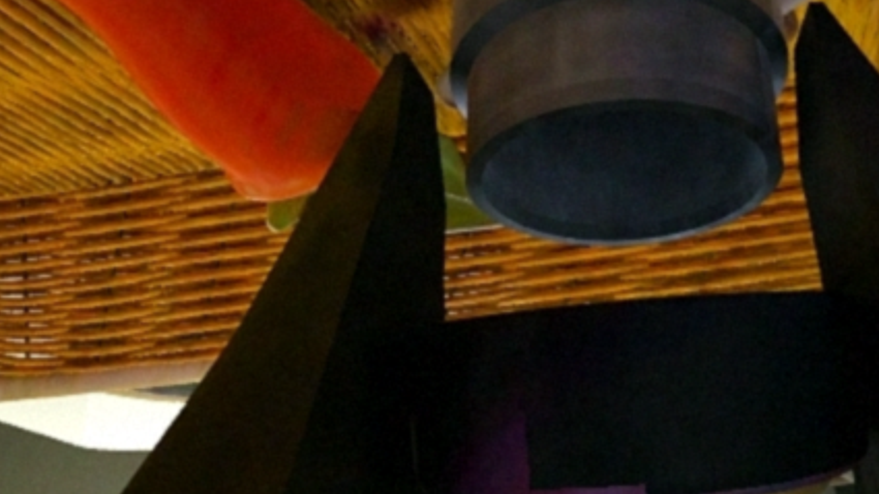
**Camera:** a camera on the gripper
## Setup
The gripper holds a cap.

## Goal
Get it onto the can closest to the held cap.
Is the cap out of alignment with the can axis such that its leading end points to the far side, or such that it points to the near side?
near side
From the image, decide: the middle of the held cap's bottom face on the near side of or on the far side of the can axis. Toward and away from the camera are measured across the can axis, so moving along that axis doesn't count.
near side
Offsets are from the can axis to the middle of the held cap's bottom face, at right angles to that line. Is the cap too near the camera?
Yes
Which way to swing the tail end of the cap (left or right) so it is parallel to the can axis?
left
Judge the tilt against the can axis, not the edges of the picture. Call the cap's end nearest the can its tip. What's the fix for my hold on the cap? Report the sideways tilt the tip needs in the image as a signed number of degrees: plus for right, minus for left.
1.9°
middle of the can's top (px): (624, 187)
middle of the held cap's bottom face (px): (627, 316)
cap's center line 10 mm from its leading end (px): (635, 404)
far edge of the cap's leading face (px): (627, 326)
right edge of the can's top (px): (783, 178)
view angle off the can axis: 63.7°
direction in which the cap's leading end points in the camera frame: [-0.08, -0.99, 0.10]
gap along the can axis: 18.2 mm
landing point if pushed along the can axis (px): (620, 174)
